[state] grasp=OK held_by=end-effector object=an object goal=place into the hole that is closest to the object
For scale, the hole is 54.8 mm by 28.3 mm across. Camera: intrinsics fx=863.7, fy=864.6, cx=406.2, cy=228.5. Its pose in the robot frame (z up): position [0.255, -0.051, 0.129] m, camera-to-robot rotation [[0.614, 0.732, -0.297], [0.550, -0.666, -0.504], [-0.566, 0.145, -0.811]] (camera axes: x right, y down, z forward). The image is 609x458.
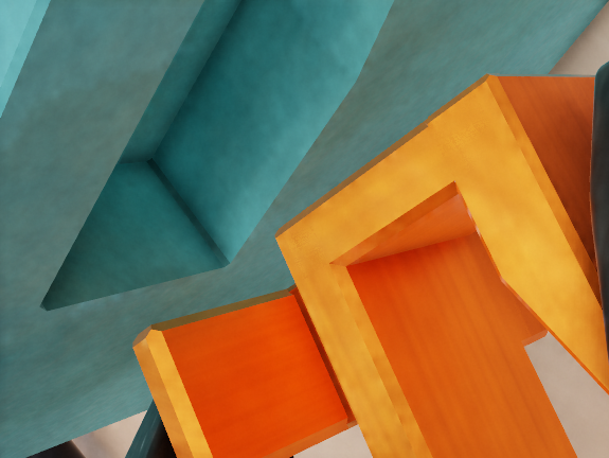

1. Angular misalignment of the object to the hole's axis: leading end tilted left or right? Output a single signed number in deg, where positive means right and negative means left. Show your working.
Leading end at (362, 215)
20 mm back along its center line: (450, 405)
If it were straight, that would be at (494, 376)
The difference has a component of 53.0 px left
At about 10.93 px/mm, that's 53.0 / 10.93 = 4.8 mm
Its tail end leans asin(4.8 / 20) = 14° that way, so its leading end points right
Answer: 14

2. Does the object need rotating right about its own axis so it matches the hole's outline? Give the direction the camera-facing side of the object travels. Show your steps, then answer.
Across its leading end, its midline runs from (217, 315) to (572, 70)
Matched to the hole, that would run from (211, 316) to (576, 70)
So it's rolled about 2° left
Answer: yes

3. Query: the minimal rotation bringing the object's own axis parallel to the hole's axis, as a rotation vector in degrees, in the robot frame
[0, 2, 16]

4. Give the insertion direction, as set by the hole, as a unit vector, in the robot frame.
[-1.00, 0.00, 0.00]

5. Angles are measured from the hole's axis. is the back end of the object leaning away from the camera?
yes

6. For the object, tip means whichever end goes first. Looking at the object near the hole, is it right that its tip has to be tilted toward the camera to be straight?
No

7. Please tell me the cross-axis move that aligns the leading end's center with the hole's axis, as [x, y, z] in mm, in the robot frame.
[0.0, -3.7, 0.3]

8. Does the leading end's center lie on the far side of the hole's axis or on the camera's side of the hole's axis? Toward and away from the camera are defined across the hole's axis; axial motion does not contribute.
camera's side

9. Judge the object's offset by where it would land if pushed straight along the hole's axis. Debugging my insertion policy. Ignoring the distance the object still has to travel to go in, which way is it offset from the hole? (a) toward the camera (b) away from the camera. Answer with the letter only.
a

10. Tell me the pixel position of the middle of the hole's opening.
(245, 122)

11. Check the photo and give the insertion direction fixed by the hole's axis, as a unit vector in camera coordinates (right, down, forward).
[-0.61, -0.73, 0.30]

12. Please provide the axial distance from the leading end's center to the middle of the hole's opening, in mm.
16.9 mm

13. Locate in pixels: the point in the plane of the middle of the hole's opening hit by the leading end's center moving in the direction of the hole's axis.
(264, 95)

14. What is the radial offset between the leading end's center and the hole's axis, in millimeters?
3.7 mm

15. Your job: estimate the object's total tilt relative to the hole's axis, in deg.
16°
